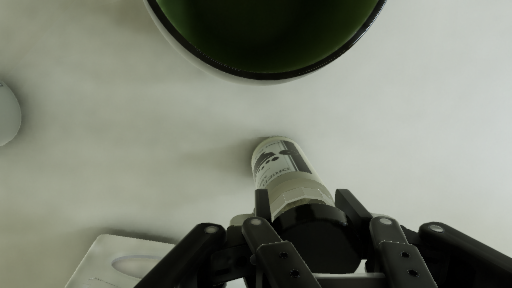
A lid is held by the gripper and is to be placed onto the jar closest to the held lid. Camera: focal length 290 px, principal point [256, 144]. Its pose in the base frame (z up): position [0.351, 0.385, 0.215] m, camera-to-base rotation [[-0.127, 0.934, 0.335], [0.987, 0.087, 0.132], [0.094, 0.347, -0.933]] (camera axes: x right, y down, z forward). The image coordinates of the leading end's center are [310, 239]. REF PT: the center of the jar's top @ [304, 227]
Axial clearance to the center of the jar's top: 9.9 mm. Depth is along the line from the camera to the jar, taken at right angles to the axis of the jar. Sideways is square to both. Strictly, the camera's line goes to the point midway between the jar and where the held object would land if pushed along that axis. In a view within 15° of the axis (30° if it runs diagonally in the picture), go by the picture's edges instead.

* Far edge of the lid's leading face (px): [322, 270]
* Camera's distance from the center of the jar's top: 16.1 cm
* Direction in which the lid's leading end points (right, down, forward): [-0.02, -0.41, 0.91]
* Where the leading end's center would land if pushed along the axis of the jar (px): [305, 227]
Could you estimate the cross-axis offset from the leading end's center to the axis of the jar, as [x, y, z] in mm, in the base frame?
[-0.1, -0.4, 0.0]
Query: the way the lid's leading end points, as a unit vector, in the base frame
[-0.08, 0.06, -1.00]
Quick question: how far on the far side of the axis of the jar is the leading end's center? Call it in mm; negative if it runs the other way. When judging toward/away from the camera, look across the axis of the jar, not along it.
+0.3
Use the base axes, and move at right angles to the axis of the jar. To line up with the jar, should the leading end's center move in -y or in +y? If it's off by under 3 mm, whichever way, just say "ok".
ok
